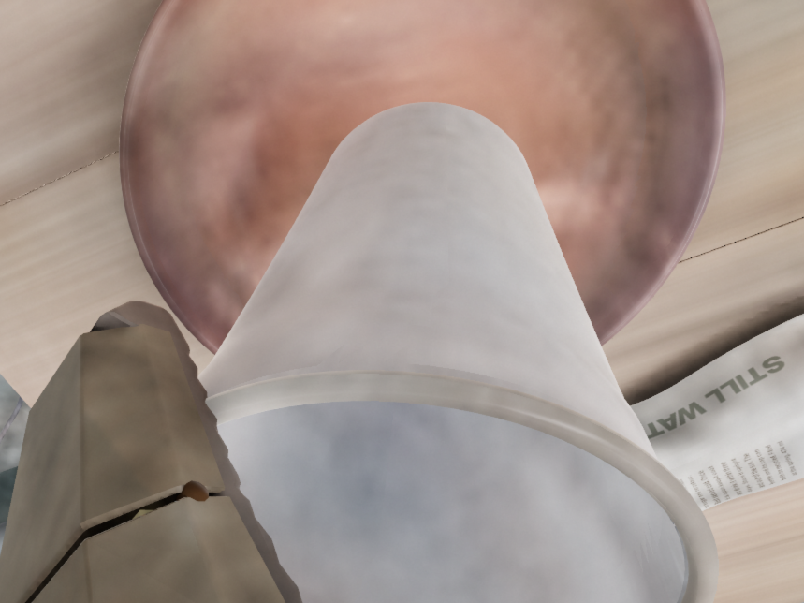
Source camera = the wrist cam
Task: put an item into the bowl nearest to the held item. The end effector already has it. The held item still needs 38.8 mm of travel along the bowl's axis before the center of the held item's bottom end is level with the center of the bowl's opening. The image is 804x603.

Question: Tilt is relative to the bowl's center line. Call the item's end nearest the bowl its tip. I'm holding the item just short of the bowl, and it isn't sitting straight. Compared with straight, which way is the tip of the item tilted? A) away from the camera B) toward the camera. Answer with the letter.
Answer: B

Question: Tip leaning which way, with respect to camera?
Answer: Toward the camera.

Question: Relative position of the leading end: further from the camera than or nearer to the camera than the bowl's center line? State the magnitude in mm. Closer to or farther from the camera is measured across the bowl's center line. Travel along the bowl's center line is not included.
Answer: nearer, 18.7 mm

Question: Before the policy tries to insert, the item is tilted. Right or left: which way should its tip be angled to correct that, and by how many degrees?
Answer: Left, 11 degrees
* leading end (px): (425, 198)
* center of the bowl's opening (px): (420, 197)
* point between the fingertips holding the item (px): (380, 472)
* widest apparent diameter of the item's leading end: 206 px
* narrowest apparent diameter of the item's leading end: 178 px
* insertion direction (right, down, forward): [-0.03, -0.61, 0.80]
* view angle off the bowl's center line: 27°
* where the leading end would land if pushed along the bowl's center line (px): (410, 147)
